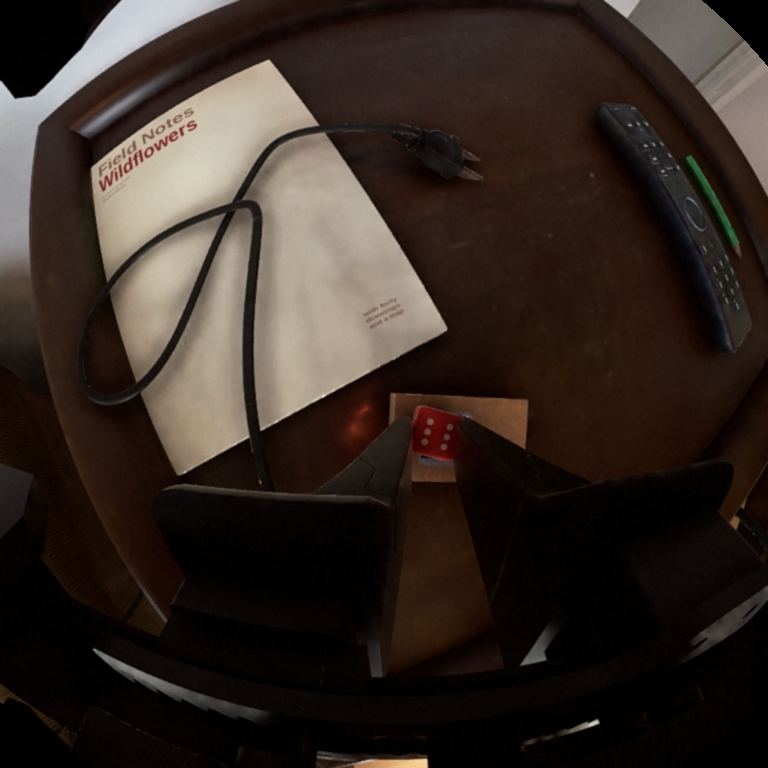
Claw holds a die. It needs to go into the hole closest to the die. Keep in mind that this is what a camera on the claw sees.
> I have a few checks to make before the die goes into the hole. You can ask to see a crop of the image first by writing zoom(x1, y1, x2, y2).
zoom(370, 360, 530, 520)
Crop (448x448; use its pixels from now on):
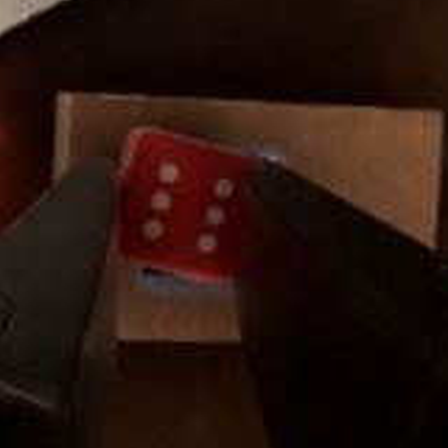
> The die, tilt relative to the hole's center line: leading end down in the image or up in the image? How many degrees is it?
down, 1 degree
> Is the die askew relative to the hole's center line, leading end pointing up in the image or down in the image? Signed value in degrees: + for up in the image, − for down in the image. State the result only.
-1
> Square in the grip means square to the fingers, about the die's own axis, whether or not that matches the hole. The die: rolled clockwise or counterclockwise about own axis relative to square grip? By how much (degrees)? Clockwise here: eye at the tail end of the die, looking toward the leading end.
clockwise, 17 degrees
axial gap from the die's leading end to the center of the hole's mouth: 1 mm
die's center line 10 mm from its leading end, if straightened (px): (186, 207)
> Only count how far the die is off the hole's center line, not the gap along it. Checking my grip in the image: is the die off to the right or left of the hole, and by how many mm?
Left, 6 mm
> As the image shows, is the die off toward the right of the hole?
No
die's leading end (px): (169, 197)
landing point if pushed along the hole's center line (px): (167, 196)
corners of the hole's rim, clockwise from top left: (148, 149), (281, 154), (272, 289), (140, 287)
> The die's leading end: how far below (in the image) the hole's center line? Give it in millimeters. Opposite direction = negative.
-3
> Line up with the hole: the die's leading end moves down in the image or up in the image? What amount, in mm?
down, 3 mm
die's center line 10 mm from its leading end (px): (182, 205)
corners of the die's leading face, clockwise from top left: (129, 124), (240, 156), (208, 269), (95, 239)
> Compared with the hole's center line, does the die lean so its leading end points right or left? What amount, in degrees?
right, 3 degrees
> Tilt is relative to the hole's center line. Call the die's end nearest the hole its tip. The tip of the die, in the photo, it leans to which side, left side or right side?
right
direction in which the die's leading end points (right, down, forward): [-0.01, 0.05, 1.00]
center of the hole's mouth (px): (211, 221)
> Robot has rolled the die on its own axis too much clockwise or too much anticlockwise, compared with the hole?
clockwise
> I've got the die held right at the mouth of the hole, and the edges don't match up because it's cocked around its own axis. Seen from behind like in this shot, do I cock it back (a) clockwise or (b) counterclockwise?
b
